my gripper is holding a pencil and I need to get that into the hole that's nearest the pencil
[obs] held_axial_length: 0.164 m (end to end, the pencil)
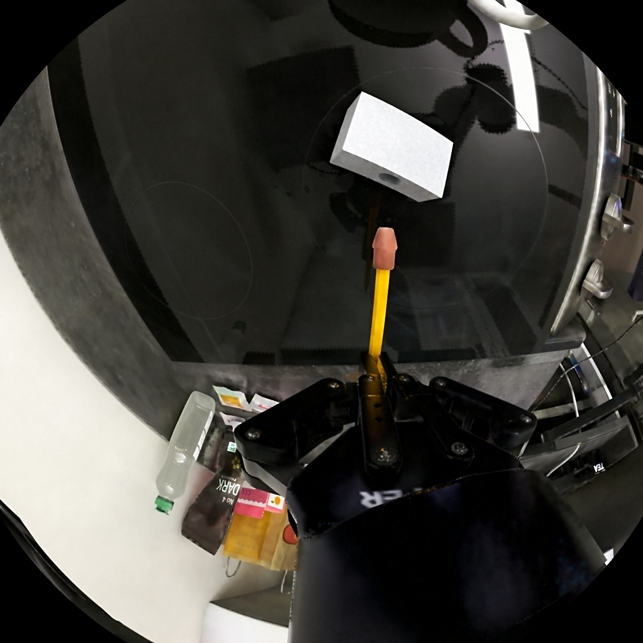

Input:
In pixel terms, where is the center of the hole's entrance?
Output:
(389, 179)
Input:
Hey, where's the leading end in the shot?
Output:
(385, 227)
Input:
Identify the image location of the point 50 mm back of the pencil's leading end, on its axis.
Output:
(379, 313)
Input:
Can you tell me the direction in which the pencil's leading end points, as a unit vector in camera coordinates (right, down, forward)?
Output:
[0.01, -0.91, -0.42]
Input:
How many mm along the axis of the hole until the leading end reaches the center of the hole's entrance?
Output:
29.4 mm
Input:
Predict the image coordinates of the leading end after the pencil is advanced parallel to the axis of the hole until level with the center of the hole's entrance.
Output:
(399, 180)
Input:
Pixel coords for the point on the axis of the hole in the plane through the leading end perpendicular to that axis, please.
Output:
(376, 226)
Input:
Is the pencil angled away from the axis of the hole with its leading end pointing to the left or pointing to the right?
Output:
Left
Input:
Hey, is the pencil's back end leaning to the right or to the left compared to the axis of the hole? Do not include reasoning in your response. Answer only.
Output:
Right
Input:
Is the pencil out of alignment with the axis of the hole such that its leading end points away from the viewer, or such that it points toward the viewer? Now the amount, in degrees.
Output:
Toward, 15 degrees
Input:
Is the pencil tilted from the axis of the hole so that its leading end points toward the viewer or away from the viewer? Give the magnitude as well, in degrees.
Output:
Toward, 15 degrees
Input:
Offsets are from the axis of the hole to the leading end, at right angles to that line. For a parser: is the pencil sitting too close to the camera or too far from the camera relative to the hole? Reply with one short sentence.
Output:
It is too close to the camera.
